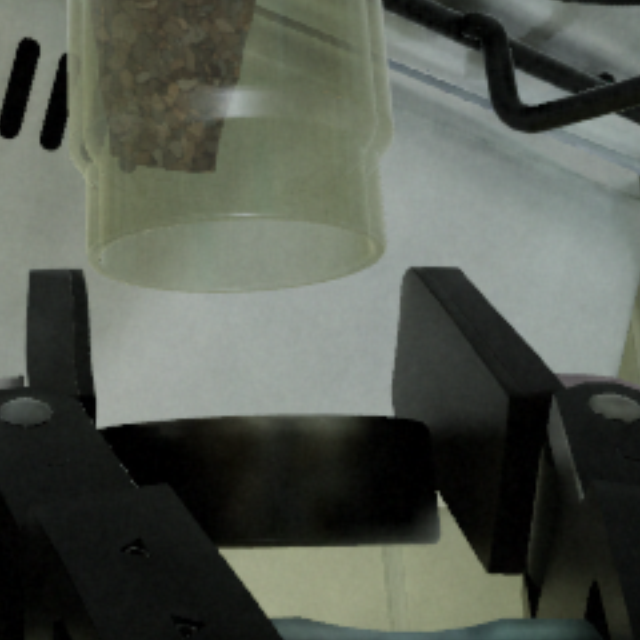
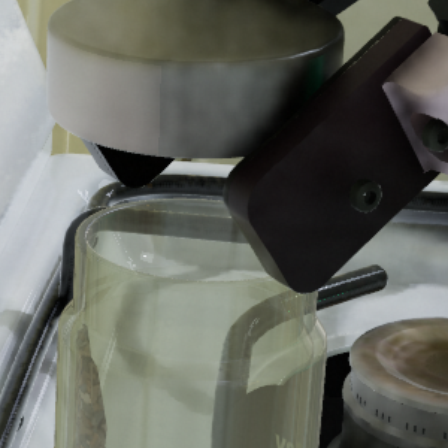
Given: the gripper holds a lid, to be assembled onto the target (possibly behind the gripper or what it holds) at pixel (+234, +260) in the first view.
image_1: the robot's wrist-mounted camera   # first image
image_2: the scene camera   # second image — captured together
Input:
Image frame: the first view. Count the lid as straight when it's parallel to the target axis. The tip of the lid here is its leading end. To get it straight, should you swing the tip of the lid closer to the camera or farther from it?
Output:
farther
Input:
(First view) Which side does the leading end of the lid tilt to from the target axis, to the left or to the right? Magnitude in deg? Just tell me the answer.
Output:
left, 1.0°
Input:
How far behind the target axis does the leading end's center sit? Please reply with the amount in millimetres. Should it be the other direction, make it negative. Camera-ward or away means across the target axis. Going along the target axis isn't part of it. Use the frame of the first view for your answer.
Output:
3.1
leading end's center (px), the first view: (247, 431)
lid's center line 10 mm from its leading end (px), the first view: (253, 513)
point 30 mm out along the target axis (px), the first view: (246, 500)
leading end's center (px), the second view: (192, 109)
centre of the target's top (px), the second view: (197, 237)
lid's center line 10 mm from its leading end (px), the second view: (194, 45)
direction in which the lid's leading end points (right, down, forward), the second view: [0.00, 0.93, 0.36]
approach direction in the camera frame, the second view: [-0.02, 0.94, 0.33]
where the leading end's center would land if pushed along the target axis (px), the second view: (185, 242)
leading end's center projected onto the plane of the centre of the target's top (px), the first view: (239, 266)
